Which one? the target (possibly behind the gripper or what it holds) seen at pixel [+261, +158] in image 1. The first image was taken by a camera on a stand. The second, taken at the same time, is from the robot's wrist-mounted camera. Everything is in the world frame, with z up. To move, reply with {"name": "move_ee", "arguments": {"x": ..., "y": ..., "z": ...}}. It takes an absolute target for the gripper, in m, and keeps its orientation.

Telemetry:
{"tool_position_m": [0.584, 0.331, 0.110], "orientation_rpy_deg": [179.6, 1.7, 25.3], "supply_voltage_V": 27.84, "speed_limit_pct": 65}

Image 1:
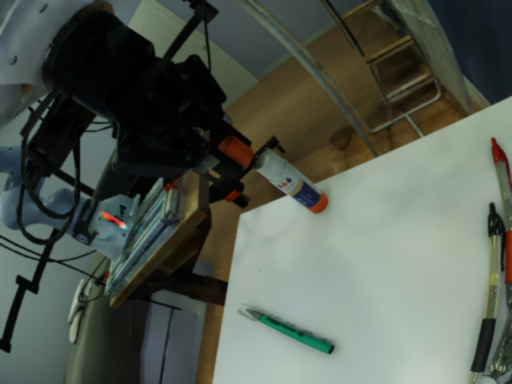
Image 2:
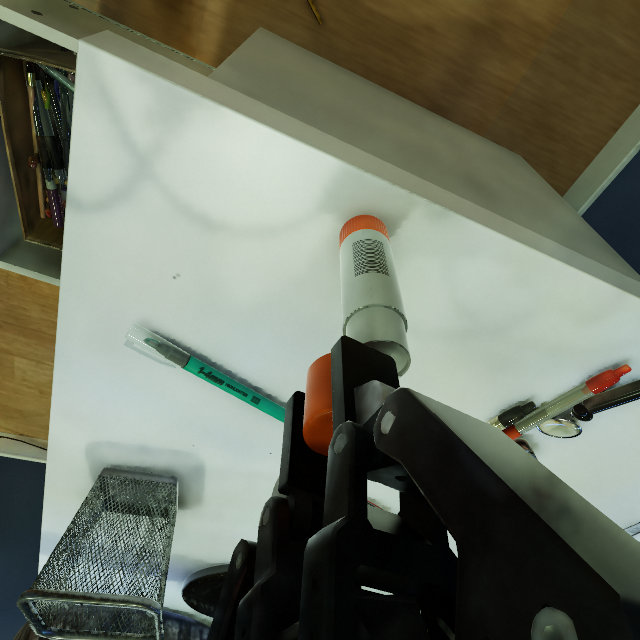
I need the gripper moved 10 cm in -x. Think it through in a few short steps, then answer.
Now at [0.584, 0.331, 0.110]
Move by [-0.100, 0.000, 0.000]
x: 0.584 - 0.100 = 0.484
y: 0.331 + 0.000 = 0.331
z: 0.110 + 0.000 = 0.110
Answer: {"name": "move_ee", "arguments": {"x": 0.484, "y": 0.331, "z": 0.110}}
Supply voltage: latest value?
27.84 V
